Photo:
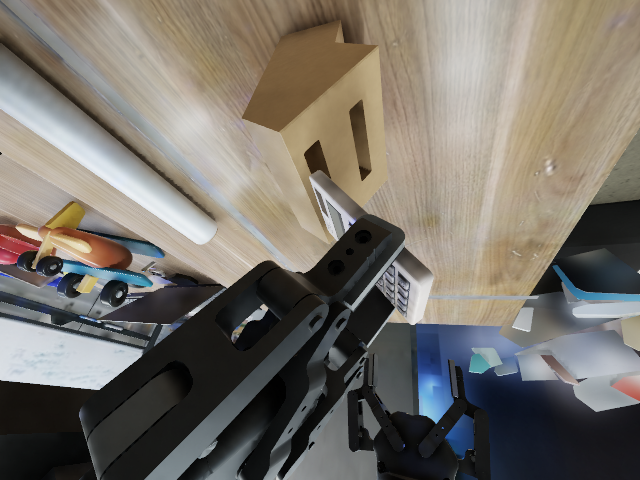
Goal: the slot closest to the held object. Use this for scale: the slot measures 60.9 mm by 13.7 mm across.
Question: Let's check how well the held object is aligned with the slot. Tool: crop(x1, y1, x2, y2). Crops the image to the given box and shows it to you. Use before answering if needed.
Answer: crop(230, 50, 530, 350)
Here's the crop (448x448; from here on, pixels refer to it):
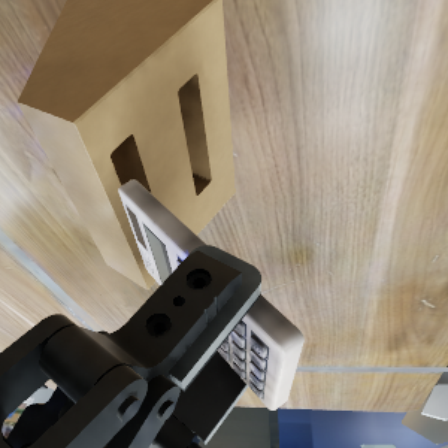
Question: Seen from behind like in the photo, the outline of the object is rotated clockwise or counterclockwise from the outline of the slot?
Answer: clockwise
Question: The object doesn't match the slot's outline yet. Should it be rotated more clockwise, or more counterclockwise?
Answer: It should be rotated more counterclockwise.
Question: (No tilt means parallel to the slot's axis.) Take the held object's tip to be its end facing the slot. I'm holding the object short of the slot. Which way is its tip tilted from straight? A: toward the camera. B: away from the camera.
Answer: B
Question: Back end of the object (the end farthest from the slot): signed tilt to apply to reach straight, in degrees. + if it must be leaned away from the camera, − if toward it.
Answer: 8°
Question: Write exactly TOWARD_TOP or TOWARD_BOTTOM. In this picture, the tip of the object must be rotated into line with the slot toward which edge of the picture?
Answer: TOWARD_BOTTOM
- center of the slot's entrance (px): (140, 199)
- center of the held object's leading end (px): (140, 228)
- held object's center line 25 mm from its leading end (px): (172, 263)
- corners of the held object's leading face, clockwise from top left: (115, 186), (133, 176), (158, 261), (145, 269)
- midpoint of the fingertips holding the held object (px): (230, 322)
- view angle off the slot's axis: 53°
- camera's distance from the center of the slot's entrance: 17.7 cm
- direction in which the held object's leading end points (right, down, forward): [-0.51, -0.64, 0.58]
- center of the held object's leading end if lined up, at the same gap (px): (154, 206)
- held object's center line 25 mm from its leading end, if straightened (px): (185, 252)
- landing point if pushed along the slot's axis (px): (126, 221)
